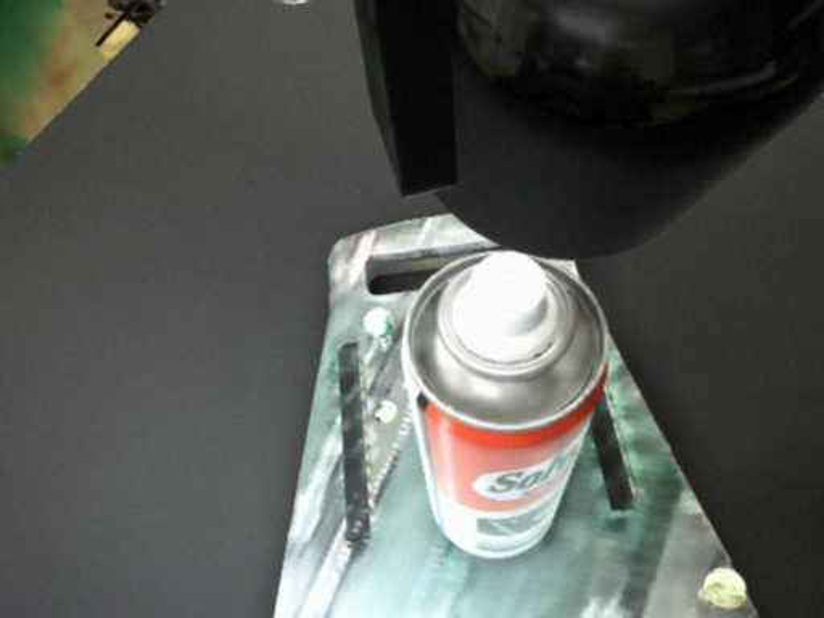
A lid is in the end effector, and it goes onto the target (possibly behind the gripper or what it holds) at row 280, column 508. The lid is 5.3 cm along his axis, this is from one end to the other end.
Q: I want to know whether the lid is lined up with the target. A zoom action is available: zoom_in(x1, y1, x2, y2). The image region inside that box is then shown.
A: zoom_in(350, 0, 800, 450)
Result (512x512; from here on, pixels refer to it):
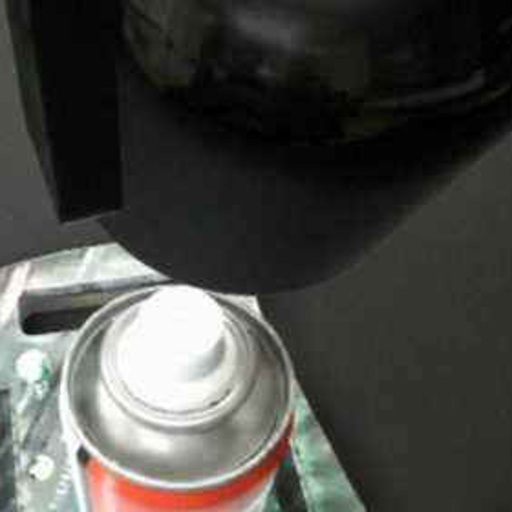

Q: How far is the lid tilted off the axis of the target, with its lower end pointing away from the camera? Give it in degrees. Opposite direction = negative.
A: +18

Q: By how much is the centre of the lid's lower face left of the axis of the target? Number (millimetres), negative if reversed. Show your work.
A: Lower end at (243, 119), target at (181, 319)
Gap along the axis ≈ 44.6 mm
Pushed straight on, it lands at (217, 297)
Its miss has a component of 33.5 px right
Scale that way ≈ 5.28 px/mm
Offset = 33.5 / 5.28 = 6.3 mm
Answer: -6.3

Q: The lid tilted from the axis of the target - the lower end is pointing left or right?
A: Left

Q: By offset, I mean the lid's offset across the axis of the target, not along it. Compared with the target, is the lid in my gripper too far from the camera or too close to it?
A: It's too far from the camera.

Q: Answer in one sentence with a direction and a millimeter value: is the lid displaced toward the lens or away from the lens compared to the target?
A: It is displaced 5.8 mm away from the lens.
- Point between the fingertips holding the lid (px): (300, 133)
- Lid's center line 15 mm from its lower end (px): (270, 59)
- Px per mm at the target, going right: 5.3
